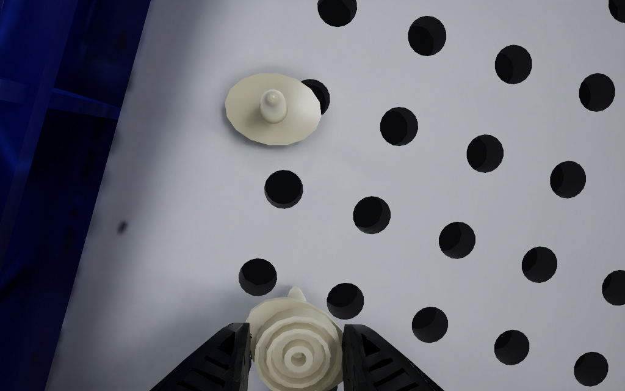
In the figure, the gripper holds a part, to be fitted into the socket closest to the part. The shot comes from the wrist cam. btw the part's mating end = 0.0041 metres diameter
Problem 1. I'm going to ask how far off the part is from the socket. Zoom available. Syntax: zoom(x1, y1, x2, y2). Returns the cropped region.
zoom(180, 201, 370, 391)
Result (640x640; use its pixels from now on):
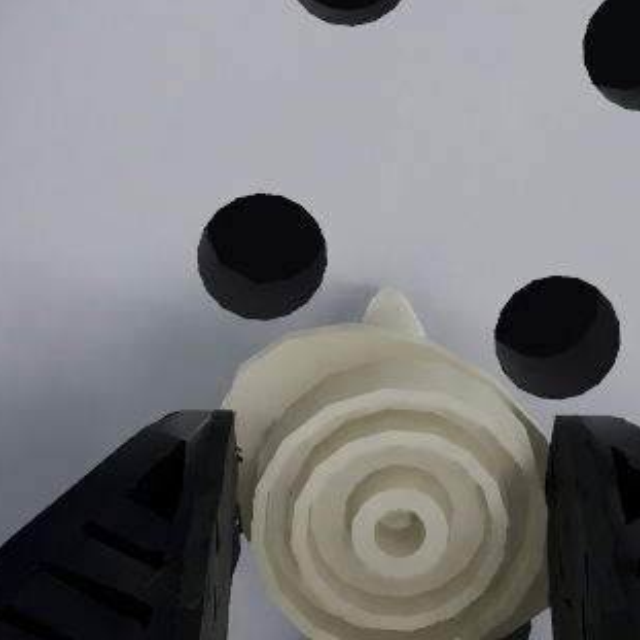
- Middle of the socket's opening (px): x=262, y=256
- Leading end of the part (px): x=387, y=287
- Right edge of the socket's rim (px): x=327, y=255
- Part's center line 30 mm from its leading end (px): x=396, y=463
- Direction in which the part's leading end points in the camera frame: [-0.05, -0.19, 0.98]
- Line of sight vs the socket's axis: 14.5 degrees
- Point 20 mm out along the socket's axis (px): x=251, y=331
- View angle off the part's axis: 20.7 degrees

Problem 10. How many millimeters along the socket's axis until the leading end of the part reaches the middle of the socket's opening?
Can't tell exactly from nearly end-on: about 0 to 12 mm. A look from the side would settle it.
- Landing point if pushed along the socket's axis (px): x=386, y=278

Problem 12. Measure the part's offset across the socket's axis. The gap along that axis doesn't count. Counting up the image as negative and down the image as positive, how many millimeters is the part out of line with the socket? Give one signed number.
+2 mm

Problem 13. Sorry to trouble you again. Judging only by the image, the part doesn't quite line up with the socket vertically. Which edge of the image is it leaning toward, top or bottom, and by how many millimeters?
Bottom, 2 mm

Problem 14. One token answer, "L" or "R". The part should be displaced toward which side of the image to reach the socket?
L

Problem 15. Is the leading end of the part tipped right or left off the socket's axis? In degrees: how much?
Right, 1.1 degrees

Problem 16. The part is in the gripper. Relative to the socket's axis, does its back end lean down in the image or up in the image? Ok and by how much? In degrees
Down, 5.3 degrees
